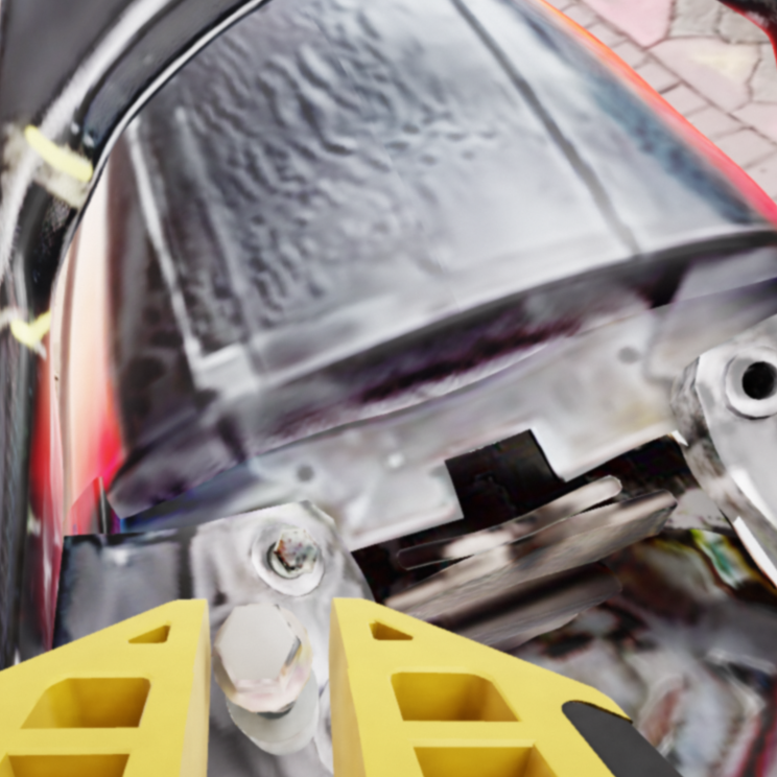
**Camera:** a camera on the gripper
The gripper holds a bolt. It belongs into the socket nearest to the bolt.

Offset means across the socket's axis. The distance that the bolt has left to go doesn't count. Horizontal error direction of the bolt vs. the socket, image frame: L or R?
R
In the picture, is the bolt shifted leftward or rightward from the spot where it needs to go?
It's shifted rightward.
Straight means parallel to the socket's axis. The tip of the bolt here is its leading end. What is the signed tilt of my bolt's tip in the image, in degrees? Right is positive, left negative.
2°
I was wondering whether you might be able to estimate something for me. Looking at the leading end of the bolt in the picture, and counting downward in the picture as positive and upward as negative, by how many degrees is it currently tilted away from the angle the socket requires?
+3°
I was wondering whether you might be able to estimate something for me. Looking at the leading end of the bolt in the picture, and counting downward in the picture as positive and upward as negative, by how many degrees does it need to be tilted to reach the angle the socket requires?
-3°
